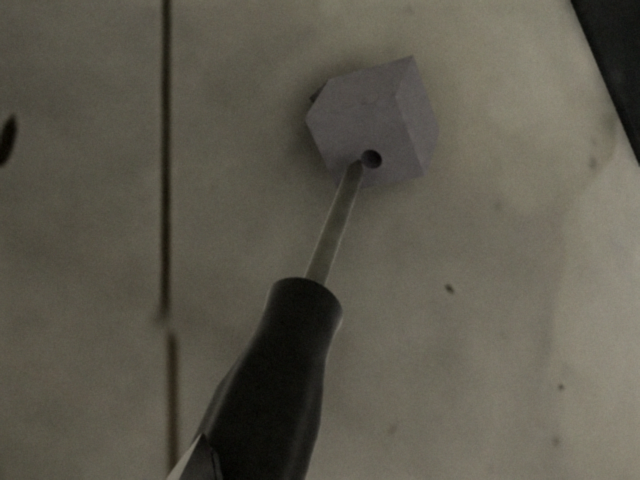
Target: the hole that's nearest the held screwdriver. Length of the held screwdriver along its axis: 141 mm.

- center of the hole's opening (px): (371, 159)
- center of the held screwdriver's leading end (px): (358, 161)
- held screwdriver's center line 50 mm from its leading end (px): (318, 269)
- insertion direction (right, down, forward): [0.28, -0.61, 0.74]
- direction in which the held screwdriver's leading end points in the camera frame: [0.23, -0.58, 0.78]
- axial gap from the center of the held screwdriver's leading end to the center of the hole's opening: 3.0 mm
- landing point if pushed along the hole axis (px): (361, 155)
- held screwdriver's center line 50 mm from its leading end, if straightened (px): (305, 275)
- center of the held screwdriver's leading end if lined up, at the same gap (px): (368, 164)

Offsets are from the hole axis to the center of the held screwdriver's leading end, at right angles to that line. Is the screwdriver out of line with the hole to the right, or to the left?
left

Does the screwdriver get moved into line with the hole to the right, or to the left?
right

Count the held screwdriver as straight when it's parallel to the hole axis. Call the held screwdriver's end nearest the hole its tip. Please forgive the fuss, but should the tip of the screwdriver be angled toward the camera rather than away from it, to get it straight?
Yes

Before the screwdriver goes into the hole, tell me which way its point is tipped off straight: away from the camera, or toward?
Away

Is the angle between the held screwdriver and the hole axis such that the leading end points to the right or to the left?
left
